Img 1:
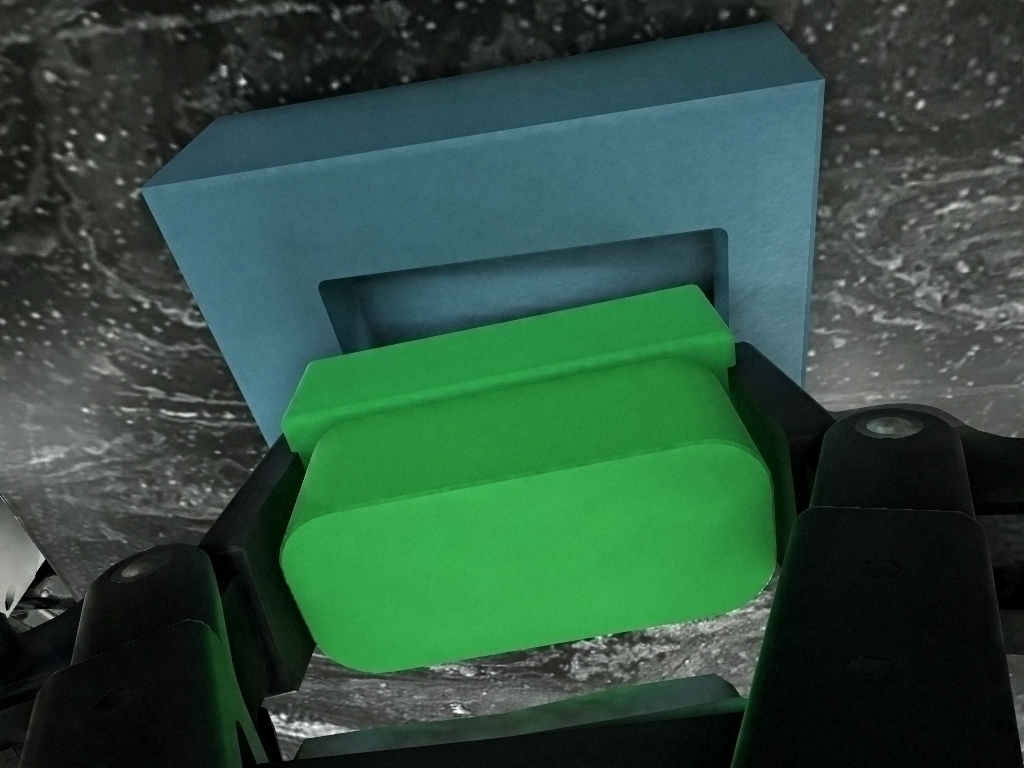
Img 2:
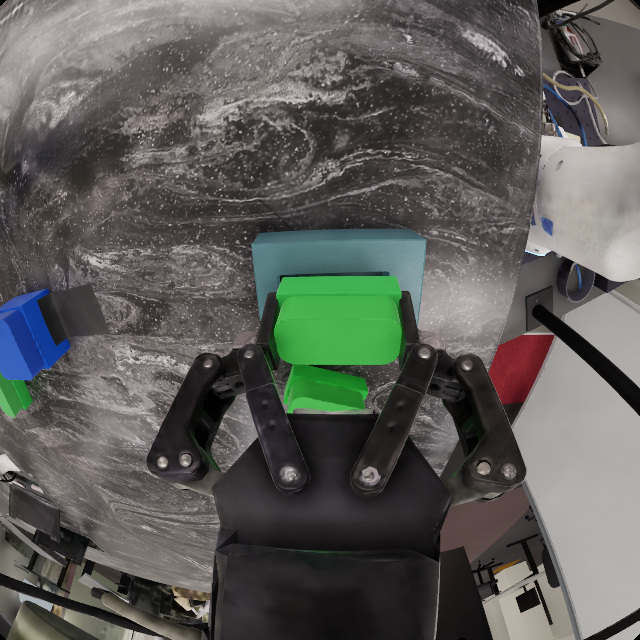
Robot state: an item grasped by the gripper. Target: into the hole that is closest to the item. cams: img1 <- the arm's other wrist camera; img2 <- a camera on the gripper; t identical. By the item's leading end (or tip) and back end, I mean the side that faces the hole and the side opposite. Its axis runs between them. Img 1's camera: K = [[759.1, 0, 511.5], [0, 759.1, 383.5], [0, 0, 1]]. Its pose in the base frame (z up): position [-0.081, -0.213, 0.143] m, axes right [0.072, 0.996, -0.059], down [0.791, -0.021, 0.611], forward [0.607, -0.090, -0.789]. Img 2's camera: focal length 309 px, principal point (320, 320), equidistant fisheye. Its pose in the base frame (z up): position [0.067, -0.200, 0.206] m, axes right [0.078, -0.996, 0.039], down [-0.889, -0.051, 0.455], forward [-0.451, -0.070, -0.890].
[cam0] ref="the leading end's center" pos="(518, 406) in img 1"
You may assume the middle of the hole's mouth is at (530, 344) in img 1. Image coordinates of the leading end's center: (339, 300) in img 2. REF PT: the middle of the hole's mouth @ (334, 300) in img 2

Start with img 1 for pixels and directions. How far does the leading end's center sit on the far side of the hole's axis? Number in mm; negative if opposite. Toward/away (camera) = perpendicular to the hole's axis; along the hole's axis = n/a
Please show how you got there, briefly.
Img 1: leading end at (518, 406), hole at (530, 344)
Img 2: leading end at (339, 300), hole at (334, 300)
Let g be the gap along the axis, d the offset away from img 1's camera, and s the offset to the right in img 1
s ≈ -1.3 mm
In img 1 it looks 10.3 mm out along the axis: 0.57 g + 0.82 d + 0.01 s = 10.3
In img 2 it looks 0.7 mm out along the axis: 0.41 g - 0.84 d - 0.36 s = 0.7
Solving: g = 10.9 mm, d = 5.0 mm
Answer: 5.0

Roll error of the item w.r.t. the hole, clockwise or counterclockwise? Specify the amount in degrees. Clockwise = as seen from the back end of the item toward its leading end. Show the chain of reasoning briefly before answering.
Across its leading end, its midline runs from (335, 442) to (707, 369)
Matched to the hole, that would run from (334, 438) to (707, 373)
So it's rolled about 1° counterclockwise
Answer: counterclockwise, 1°

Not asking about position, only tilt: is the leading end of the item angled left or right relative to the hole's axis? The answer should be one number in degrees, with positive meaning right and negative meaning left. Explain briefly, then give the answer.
Leading end at (518, 406)
30 mm back along its center line: (528, 522)
If it were straight, that would be at (506, 547)
The difference has a component of 19.2 px right
At about 7.49 px/mm, that's 19.2 / 7.49 = 2.6 mm
Its back end leans asin(2.6 / 30) = 5° that way, so its leading end points left
Answer: -5

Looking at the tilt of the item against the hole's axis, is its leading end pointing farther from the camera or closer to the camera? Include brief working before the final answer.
Leading end at (518, 406)
30 mm back along its center line: (528, 522)
If it were straight, that would be at (506, 547)
The difference has a component of 23.7 px closer to the camera
At about 5.01 px/mm, that's 23.7 / 5.01 = 4.7 mm
Its back end leans asin(4.7 / 30) = 9° that way, so its leading end points farther from the camera
Answer: farther

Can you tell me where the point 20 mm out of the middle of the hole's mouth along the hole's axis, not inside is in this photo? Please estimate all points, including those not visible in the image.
(525, 419)

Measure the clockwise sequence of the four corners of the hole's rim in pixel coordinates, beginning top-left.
(315, 281), (728, 226), (729, 403), (375, 438)

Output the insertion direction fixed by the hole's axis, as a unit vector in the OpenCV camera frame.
[0.06, -0.61, 0.79]

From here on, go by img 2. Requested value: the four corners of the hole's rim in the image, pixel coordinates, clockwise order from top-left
(276, 275), (389, 271), (386, 323), (281, 328)

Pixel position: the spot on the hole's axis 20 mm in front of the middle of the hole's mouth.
(337, 314)

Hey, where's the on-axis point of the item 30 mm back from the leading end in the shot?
(338, 332)

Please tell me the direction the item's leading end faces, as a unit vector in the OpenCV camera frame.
[0.08, -0.57, 0.82]

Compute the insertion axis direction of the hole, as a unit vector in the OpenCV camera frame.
[-0.04, -0.45, 0.89]

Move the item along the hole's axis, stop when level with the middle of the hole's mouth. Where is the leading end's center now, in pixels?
(338, 293)

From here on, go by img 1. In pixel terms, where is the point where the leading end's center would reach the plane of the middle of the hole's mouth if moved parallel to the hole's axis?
(521, 367)

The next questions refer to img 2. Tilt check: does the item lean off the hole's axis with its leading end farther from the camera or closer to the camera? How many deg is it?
closer, 6°
